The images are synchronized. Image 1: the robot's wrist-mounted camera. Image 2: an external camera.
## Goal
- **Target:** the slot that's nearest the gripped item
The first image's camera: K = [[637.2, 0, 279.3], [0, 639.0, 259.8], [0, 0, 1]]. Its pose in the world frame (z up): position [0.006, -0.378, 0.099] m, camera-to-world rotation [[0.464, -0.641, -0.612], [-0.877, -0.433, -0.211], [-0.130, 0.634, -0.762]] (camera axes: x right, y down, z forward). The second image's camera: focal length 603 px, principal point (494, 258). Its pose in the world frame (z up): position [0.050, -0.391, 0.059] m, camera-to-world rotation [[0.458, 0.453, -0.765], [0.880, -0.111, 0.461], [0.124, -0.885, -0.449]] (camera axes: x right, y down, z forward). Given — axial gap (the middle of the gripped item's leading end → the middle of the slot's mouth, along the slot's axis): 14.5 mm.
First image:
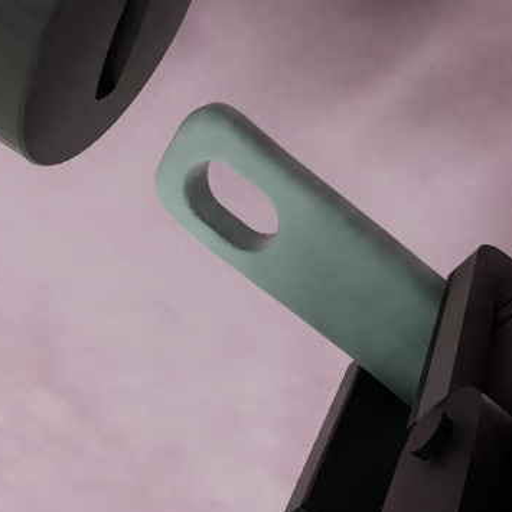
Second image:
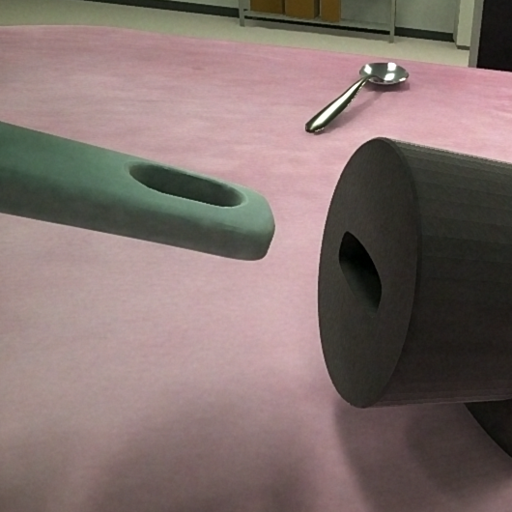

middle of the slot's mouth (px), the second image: (358, 270)
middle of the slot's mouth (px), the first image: (125, 37)
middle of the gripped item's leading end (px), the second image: (267, 225)

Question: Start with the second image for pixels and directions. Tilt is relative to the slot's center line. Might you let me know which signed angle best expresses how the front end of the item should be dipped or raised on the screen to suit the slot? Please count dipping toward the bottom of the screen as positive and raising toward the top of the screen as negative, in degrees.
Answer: -8°
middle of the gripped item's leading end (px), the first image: (173, 145)
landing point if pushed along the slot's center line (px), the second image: (347, 233)
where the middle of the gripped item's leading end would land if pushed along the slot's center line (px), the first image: (97, 94)
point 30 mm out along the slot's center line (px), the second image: (170, 257)
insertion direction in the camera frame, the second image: [0.83, 0.08, 0.55]

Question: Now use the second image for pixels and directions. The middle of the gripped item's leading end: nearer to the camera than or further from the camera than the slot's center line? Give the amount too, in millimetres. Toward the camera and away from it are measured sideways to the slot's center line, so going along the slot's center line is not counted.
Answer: 7.9 mm further

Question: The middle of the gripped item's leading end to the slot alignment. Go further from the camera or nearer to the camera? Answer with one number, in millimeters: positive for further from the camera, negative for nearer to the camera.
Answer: -7.9
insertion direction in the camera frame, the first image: [-0.83, -0.56, -0.05]
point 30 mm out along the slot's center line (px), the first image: (286, 146)

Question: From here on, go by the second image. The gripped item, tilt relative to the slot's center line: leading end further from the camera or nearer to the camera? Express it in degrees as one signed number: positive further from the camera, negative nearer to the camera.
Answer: 4

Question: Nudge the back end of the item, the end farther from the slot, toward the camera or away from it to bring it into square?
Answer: Away from it
